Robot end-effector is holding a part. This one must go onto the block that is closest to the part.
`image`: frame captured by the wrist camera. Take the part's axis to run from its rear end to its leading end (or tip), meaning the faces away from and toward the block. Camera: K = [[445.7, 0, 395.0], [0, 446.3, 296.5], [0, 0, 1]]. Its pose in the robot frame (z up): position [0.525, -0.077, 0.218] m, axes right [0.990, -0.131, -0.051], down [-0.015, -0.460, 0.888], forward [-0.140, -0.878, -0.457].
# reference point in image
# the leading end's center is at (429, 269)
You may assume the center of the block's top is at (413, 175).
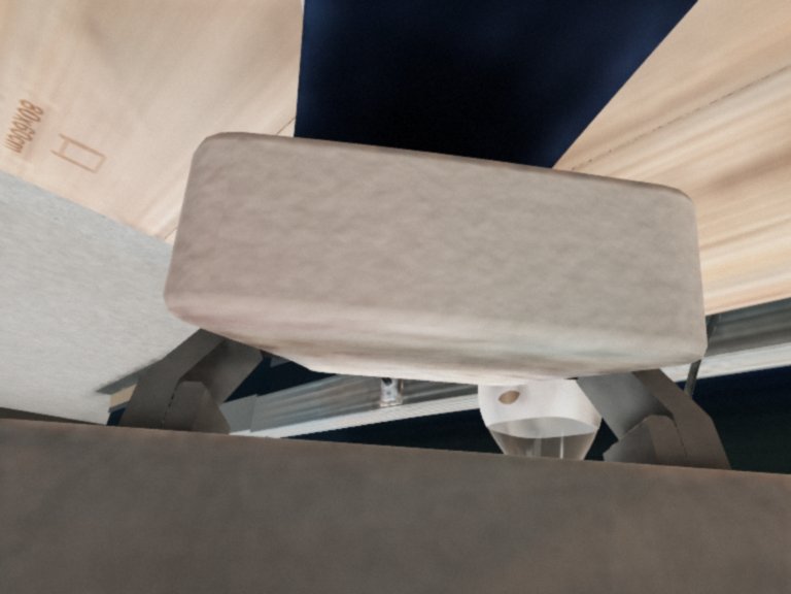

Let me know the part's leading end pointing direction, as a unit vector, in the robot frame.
[0.06, 0.24, -0.97]

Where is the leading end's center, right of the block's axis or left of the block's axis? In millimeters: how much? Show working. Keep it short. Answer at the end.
Leading end at (429, 269), block at (413, 175)
Gap along the axis ≈ 15.9 mm
Pushed straight on, it lands at (430, 219)
Its miss has a component of 18.1 px right
Scale that way ≈ 3.88 px/mm
Offset = 18.1 / 3.88 = 4.7 mm
Final answer: right, 4.7 mm

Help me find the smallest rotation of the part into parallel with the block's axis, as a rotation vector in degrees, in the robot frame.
[-14, 3, 0]

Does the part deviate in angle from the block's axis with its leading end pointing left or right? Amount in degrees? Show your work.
Leading end at (429, 269)
20 mm back along its center line: (424, 346)
If it were straight, that would be at (427, 341)
The difference has a component of 2.8 px left
At about 4.11 px/mm, that's 2.8 / 4.11 = 0.7 mm
Its rear end leans asin(0.7 / 20) = 2° that way, so its leading end points right
Final answer: right, 2 degrees

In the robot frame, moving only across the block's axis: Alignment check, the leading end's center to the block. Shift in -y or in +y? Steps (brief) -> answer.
Move right ≈ -4.7 mm, along [1.00, -0.10, 0.00]
Move away from the camera ≈ -17.4 mm, along [-0.10, -1.00, 0.00]
y: -4.7 × -0.1 + -17.4 × -1.0 = 17.9 mm
Final answer: +y

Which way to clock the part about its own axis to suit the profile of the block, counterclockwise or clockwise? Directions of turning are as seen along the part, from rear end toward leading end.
clockwise

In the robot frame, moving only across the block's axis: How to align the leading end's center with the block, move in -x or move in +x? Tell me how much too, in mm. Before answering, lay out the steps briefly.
Move right ≈ -4.7 mm, along [1.00, -0.10, 0.00]
Move away from the camera ≈ -17.4 mm, along [-0.10, -1.00, 0.00]
x: -4.7 × 1.0 + -17.4 × -0.1 = -3.0 mm
Final answer: -x, 3.0 mm

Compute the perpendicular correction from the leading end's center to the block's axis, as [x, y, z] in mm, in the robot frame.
[-2.9, 17.8, 0.0]

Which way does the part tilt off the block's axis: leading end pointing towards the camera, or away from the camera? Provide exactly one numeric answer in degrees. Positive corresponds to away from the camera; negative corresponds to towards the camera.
-14

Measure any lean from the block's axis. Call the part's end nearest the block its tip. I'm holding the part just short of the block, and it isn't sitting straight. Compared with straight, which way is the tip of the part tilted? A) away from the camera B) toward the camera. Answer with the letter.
B

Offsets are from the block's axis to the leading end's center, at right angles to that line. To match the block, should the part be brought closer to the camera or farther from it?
Closer
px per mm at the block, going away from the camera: 2.9
